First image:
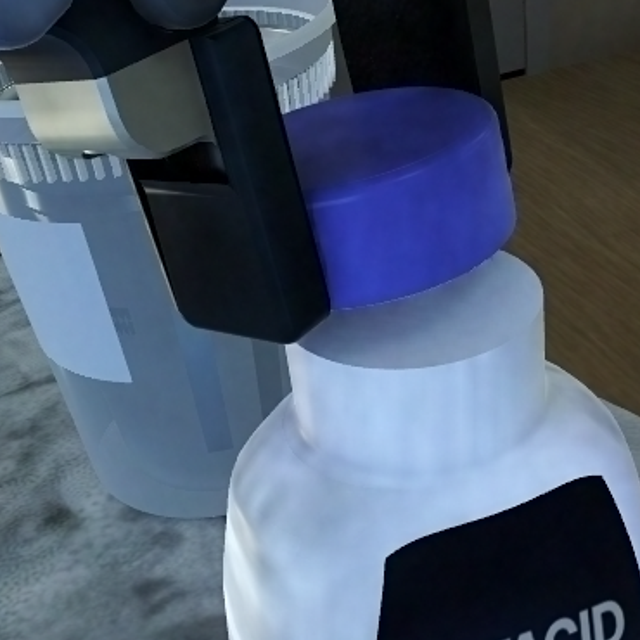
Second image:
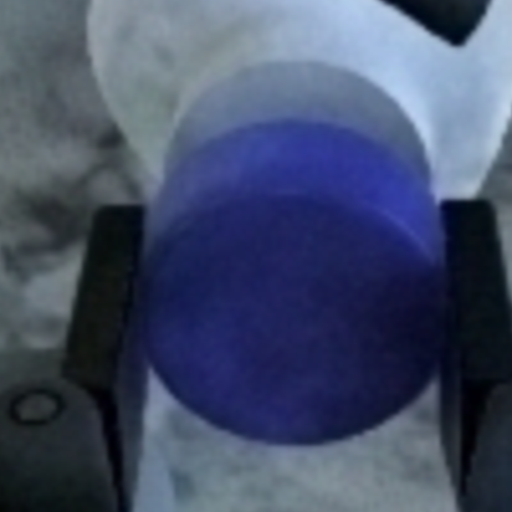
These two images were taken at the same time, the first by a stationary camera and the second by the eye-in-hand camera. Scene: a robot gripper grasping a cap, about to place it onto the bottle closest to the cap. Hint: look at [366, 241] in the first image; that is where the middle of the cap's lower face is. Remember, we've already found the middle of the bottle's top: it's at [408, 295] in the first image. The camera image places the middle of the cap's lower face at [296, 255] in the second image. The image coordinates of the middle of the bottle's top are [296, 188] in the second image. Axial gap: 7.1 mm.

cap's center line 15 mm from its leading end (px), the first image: [344, 136]
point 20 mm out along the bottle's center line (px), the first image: [394, 158]
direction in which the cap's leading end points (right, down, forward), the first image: [0.24, 0.85, 0.47]
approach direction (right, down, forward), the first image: [0.17, 0.83, 0.52]
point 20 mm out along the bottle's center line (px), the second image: [291, 260]
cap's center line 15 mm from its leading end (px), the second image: [295, 323]
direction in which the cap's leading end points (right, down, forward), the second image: [-0.02, -0.52, 0.85]
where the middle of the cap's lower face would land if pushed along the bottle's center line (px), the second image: [298, 230]
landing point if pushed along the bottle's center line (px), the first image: [371, 286]

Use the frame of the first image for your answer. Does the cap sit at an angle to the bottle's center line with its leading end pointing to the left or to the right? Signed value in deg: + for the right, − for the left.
+5

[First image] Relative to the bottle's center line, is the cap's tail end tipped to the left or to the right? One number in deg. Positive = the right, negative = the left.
-5

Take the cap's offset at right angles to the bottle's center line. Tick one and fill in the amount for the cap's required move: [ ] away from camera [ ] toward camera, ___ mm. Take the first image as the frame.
Toward camera, 3.8 mm

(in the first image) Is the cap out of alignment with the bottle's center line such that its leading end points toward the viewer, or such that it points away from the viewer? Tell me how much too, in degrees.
toward, 3 deg

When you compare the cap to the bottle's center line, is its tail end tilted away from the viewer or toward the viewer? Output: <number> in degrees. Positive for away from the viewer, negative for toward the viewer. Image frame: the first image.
+3
